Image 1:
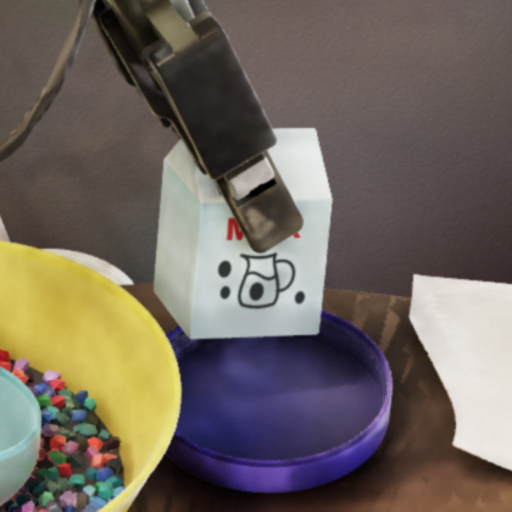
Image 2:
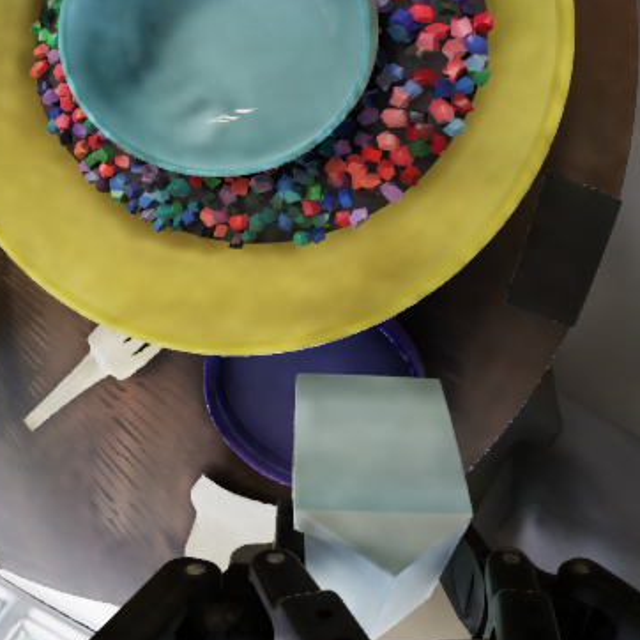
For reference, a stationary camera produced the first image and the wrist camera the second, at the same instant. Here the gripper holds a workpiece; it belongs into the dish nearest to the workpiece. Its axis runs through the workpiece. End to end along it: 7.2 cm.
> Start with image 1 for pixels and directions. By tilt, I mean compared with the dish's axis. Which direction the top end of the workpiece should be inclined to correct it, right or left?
It should be inclined to the left.
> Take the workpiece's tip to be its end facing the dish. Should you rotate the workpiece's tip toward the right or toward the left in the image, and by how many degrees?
Toward the right, 5°
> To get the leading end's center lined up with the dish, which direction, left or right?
right
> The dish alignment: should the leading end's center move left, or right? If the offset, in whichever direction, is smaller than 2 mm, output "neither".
right
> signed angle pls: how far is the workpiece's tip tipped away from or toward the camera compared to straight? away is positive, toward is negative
-18°
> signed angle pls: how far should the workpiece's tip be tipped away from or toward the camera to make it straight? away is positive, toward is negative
+18°
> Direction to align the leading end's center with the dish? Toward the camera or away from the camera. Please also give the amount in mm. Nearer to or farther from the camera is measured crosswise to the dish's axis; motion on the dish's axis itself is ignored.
21 mm toward
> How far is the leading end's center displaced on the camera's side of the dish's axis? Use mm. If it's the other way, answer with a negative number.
-21
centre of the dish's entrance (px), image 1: (267, 379)
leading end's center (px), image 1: (234, 313)
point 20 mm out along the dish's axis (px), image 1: (267, 338)
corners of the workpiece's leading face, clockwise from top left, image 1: (152, 292), (279, 286), (319, 335), (188, 341)
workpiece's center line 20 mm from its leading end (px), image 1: (239, 264)
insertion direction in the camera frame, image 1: [0.03, 0.79, 0.61]
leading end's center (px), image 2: (360, 427)
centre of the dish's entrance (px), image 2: (307, 405)
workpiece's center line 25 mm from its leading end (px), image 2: (364, 482)
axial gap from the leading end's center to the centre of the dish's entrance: 14 mm
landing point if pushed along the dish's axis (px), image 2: (367, 406)
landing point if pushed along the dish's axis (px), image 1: (234, 342)
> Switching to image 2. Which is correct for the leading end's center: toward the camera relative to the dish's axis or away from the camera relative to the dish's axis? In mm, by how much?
11 mm toward
